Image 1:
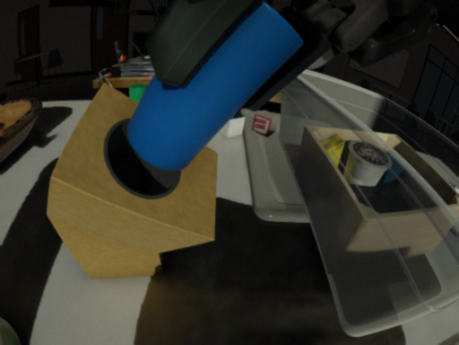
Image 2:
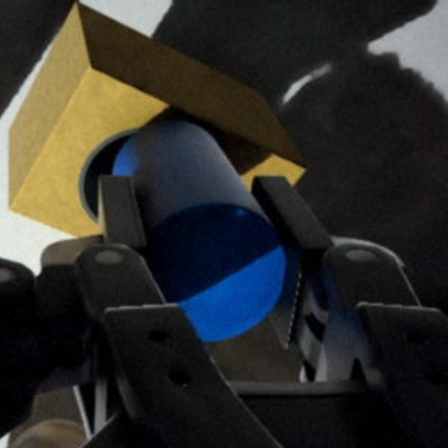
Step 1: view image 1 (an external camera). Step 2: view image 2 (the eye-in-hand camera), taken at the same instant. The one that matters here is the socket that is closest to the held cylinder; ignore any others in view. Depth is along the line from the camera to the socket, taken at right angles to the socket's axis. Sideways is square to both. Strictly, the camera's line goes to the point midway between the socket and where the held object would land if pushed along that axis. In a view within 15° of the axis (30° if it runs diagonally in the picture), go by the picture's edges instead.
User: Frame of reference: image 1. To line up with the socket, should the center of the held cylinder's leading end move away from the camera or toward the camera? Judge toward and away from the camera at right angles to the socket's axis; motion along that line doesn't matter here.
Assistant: toward

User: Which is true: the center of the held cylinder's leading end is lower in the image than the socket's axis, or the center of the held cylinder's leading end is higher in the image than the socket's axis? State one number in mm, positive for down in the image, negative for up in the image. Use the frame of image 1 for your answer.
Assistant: -0.2
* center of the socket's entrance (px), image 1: x=145, y=155
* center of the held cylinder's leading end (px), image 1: x=161, y=140
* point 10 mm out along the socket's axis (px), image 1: x=158, y=143
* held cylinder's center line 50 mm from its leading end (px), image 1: x=244, y=34
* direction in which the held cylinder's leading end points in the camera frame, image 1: [-0.63, 0.55, 0.55]
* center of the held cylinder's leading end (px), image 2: x=168, y=175
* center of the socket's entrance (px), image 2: x=141, y=184
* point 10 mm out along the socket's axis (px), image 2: x=146, y=204
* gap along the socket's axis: 3.9 mm
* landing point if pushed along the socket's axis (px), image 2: x=165, y=167
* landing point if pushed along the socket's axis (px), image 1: x=156, y=145
